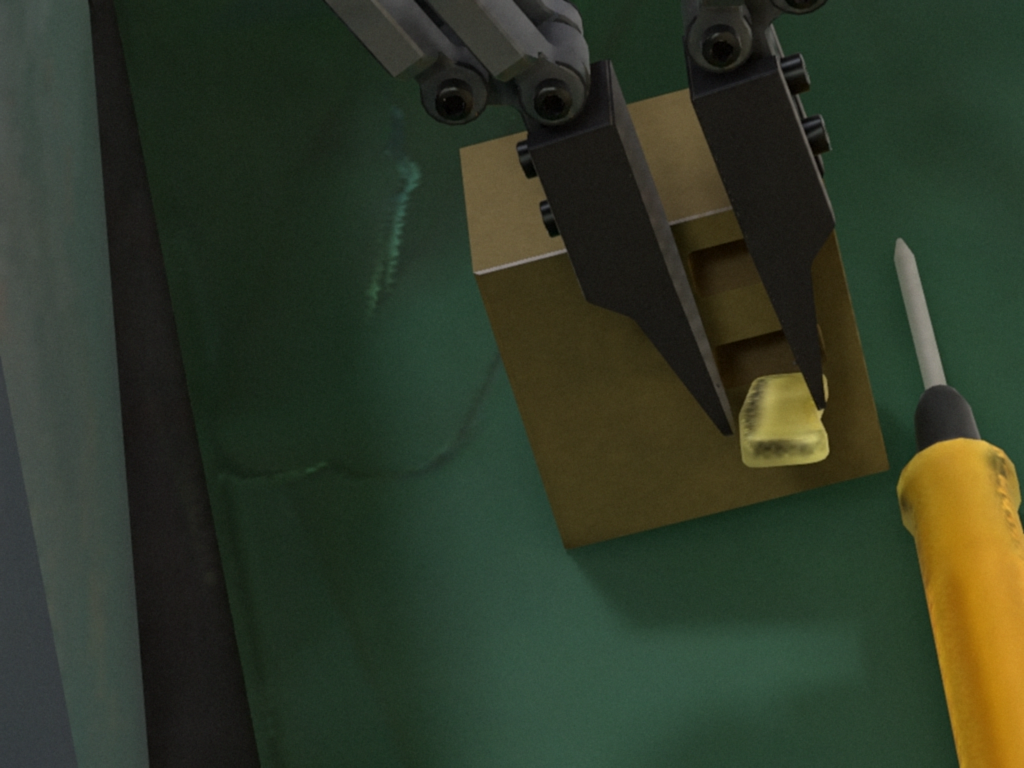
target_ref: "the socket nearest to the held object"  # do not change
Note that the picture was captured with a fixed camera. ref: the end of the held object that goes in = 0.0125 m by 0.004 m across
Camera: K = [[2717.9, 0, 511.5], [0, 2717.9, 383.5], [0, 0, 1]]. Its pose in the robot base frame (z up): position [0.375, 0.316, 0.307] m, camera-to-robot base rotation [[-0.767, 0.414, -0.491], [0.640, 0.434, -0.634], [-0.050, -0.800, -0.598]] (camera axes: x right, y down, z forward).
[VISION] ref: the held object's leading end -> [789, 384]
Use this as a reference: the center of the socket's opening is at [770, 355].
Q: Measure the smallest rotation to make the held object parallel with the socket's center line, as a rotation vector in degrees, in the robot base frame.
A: [-17, 12, 12]

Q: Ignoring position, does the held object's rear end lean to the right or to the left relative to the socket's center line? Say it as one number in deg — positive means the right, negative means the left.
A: -7

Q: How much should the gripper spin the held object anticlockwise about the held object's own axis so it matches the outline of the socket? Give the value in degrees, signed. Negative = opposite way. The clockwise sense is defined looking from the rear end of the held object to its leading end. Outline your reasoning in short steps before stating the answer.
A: Across its leading end, its midline runs from [756, 387] to [823, 381]
Matched to the socket, that would run from [756, 390] to [822, 378]
So it's rolled about 6° clockwise
=> 6

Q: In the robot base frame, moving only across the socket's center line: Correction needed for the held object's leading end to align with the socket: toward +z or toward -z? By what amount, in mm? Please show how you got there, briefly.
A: Move to the right ≈ -1.8 mm, along [-0.79, 0.57, 0.21]
Move further from the camera ≈ 1.5 mm, along [-0.17, 0.12, -0.98]
z: -1.8 × 0.21 + 1.5 × -0.98 = -1.8 mm
=> -z, 1.8 mm

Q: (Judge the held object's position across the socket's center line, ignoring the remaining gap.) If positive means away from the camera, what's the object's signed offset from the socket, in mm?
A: -1.5 mm

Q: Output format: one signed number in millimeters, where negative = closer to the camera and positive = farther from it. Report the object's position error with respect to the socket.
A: -1.5

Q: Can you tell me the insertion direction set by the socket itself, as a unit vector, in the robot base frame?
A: [-0.58, -0.81, 0.00]

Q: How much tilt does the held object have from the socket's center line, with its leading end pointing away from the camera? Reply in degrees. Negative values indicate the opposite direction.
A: 23

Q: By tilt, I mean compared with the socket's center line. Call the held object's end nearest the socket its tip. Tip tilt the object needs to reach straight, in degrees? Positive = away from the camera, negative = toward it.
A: -23°

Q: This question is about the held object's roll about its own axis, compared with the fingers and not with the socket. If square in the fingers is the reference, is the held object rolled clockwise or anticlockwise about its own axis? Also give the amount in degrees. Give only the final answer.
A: Clockwise, 11°
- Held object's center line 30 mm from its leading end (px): [779, 443]
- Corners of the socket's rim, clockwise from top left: [710, 347], [818, 319], [828, 363], [722, 390]
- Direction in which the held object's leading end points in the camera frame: [0.15, -0.28, 0.95]
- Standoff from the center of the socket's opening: 10.4 mm
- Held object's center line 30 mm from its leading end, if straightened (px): [821, 506]
